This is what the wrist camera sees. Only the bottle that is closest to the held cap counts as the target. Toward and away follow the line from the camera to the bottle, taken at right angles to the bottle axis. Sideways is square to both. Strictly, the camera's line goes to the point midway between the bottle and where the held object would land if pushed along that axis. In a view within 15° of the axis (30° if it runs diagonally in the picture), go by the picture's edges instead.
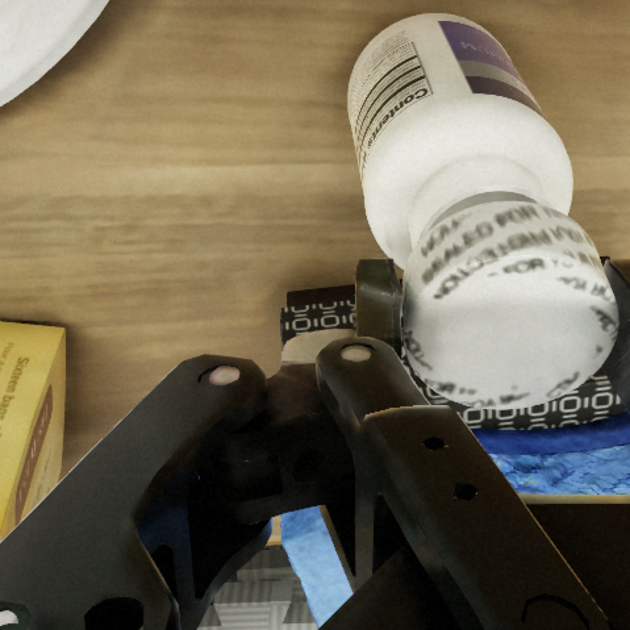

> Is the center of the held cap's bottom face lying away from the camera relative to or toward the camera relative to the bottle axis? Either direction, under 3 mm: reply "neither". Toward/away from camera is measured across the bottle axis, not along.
neither

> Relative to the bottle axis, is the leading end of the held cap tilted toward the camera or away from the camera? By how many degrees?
toward, 4°

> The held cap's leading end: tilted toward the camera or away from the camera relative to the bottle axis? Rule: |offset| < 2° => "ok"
toward

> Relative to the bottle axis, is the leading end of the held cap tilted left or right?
right

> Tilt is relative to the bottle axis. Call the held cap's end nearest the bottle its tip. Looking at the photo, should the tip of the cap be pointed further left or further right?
It should be pointed further left.
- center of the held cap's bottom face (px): [499, 276]
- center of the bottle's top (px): [490, 252]
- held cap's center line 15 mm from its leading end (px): [512, 331]
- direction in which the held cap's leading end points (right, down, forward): [-0.01, -0.62, 0.79]
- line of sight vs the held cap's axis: 42°
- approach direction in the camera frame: [-0.07, -0.54, 0.84]
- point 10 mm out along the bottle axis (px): [501, 281]
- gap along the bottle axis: 8.0 mm
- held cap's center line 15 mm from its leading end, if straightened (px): [518, 325]
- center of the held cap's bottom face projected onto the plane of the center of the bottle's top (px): [491, 253]
